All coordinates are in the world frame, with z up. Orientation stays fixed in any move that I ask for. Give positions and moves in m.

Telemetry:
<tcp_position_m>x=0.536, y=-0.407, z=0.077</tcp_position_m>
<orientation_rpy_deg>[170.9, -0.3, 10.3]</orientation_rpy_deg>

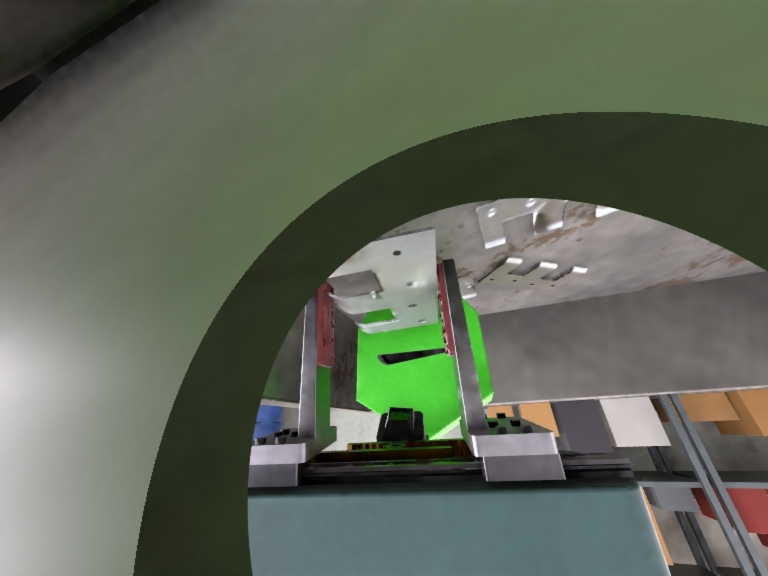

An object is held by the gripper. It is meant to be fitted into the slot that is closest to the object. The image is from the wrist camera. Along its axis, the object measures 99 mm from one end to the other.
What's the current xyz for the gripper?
x=0.536, y=-0.407, z=0.077
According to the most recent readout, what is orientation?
[170.9, -0.3, 10.3]
